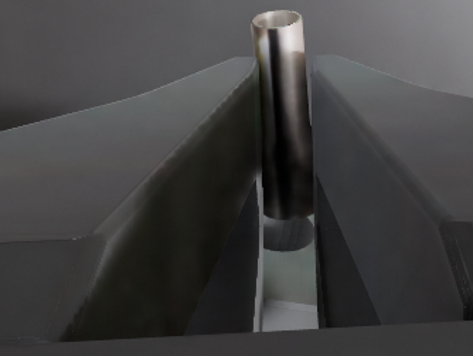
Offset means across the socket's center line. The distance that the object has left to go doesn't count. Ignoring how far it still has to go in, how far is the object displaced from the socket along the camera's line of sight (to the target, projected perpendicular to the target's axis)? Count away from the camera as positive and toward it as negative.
-6.4 mm
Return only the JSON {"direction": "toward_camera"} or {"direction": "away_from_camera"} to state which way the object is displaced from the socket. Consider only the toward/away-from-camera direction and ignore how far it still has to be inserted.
{"direction": "toward_camera"}
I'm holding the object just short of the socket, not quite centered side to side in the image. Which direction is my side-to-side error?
Rightward.
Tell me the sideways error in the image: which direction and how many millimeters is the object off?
Right, 1.1 mm
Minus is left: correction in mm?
-1.1 mm
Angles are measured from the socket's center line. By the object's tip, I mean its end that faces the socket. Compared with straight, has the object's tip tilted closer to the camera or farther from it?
Closer to the camera.
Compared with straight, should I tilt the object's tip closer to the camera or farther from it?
Farther from the camera.
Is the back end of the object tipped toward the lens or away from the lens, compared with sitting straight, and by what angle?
Away from the lens, 2°
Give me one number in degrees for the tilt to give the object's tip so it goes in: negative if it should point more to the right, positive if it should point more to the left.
+15°
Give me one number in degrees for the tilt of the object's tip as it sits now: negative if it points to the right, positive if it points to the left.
-15°
